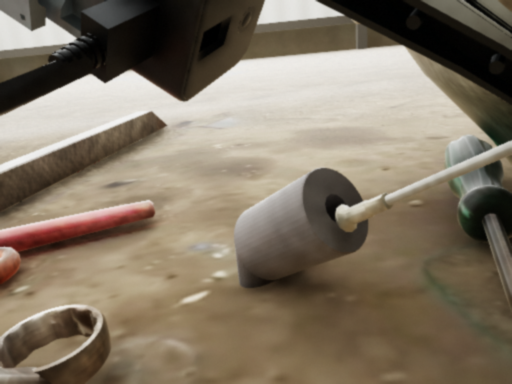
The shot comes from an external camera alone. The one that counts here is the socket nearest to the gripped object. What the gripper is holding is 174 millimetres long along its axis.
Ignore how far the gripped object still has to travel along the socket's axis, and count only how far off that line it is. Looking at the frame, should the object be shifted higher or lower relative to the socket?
Higher

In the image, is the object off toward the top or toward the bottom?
Bottom

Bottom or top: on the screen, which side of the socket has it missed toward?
bottom

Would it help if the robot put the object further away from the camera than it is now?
Yes

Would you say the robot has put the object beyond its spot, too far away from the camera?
No
